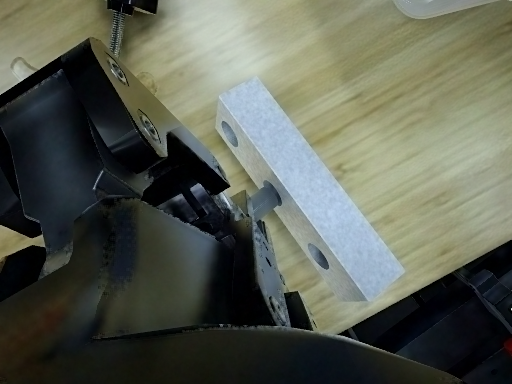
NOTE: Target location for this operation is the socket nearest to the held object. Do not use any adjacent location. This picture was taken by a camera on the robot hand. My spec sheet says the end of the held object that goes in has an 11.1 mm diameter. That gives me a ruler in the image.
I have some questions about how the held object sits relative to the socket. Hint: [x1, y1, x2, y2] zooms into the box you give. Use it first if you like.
[210, 130, 310, 230]
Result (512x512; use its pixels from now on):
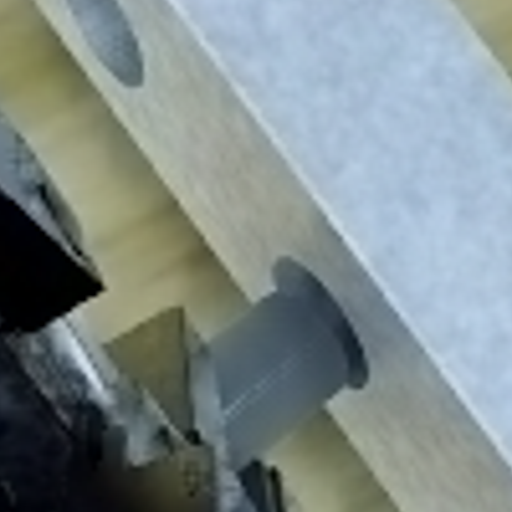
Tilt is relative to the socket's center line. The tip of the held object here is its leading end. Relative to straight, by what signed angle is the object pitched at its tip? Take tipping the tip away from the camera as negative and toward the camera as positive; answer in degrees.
-10°
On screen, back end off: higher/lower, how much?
Lower, 5°
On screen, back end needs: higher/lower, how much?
Higher, 5°
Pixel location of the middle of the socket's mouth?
(319, 324)
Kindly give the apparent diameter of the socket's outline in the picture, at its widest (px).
155 px
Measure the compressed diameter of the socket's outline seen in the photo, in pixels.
51 px
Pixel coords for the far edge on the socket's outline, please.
(299, 337)
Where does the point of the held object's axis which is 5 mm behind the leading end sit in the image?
(268, 370)
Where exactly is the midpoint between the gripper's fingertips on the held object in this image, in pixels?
(134, 472)
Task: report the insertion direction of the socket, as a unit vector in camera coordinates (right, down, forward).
[0.80, -0.52, 0.29]
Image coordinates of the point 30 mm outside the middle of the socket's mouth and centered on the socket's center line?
(47, 502)
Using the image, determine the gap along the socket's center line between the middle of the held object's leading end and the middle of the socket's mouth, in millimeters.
2.1 mm
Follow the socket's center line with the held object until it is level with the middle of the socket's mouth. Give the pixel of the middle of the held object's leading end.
(324, 327)
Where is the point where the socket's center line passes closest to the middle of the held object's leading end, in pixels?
(301, 335)
